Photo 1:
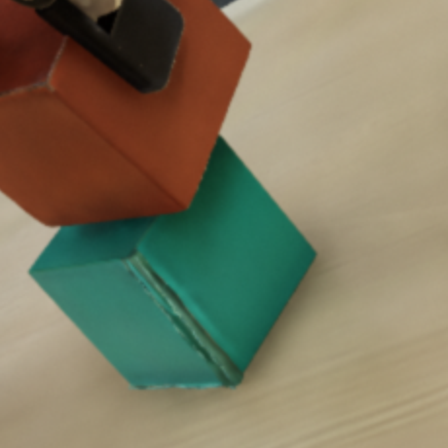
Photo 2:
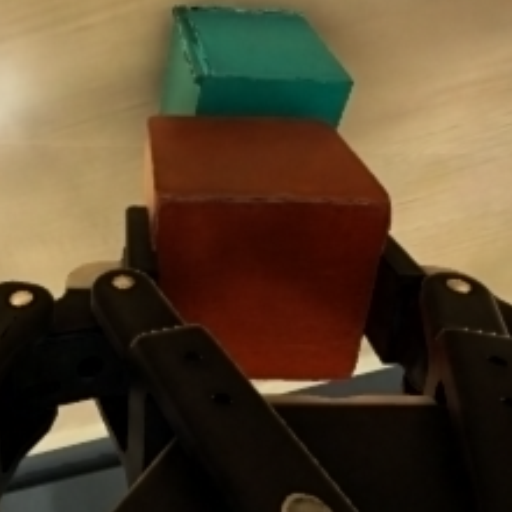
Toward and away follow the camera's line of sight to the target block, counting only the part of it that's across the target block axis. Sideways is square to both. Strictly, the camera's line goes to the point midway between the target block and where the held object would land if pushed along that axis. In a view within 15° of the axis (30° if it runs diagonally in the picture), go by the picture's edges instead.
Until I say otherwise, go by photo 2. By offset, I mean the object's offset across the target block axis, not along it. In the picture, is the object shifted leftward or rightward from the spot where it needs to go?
It's shifted leftward.

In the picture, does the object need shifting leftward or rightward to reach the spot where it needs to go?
It needs shifting rightward.

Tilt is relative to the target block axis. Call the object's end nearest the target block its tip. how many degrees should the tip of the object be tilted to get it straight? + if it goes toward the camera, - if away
+14°

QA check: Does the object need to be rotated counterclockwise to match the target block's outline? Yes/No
No

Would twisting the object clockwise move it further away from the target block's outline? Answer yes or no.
No

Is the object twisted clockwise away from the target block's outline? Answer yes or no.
No

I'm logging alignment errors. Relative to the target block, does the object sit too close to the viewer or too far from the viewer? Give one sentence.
It sits too far from the viewer.
